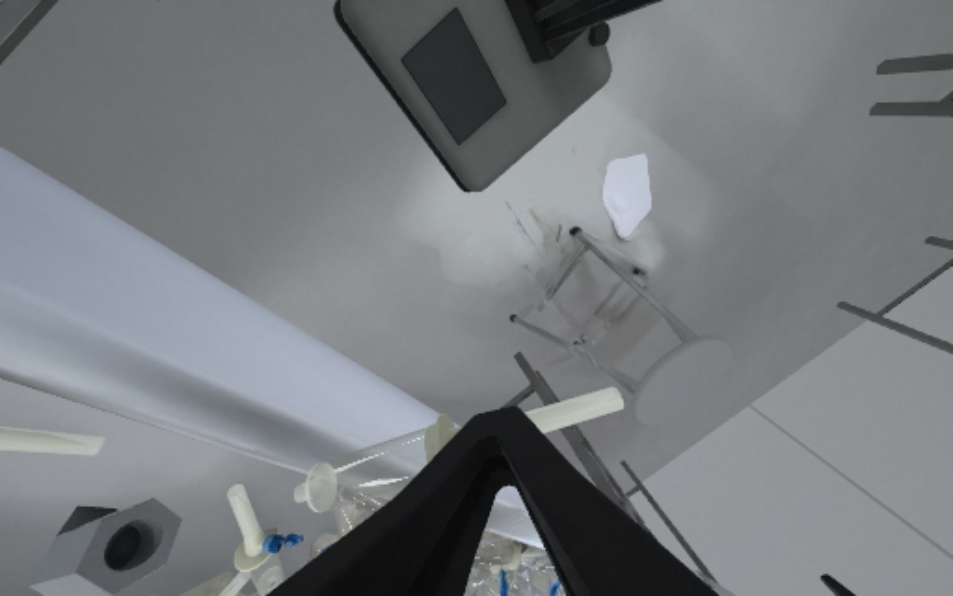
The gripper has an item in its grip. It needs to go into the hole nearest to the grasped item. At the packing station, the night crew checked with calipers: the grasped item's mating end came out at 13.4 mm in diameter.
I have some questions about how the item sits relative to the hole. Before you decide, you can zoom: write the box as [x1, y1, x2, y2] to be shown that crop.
[70, 46, 620, 596]
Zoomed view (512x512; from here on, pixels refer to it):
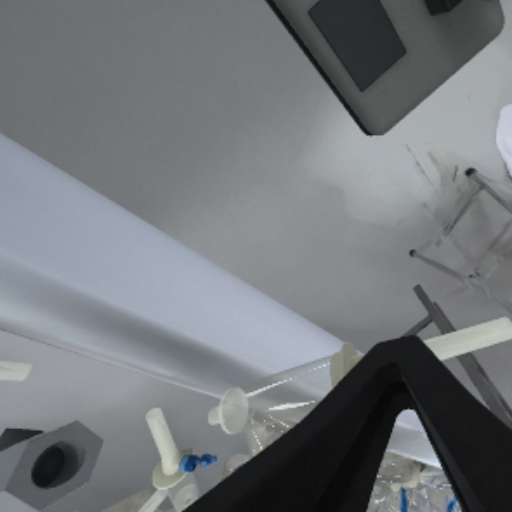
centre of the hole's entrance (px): (60, 462)
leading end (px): (213, 416)
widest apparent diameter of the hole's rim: 63 px
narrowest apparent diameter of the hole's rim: 39 px
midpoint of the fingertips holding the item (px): (400, 350)
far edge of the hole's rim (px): (85, 455)
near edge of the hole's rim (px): (31, 471)
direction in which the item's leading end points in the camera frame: [-0.94, 0.32, 0.08]
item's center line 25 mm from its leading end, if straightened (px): (272, 398)
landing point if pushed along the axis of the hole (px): (82, 455)
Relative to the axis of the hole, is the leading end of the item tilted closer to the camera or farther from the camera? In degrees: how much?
14° closer
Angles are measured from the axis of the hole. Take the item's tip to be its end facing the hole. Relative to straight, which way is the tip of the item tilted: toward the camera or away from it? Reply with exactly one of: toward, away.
toward
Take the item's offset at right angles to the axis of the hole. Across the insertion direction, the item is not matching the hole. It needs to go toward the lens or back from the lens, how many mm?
Toward the lens, 6 mm.
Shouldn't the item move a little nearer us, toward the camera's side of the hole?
Yes
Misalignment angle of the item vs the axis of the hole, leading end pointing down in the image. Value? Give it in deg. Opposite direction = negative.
0
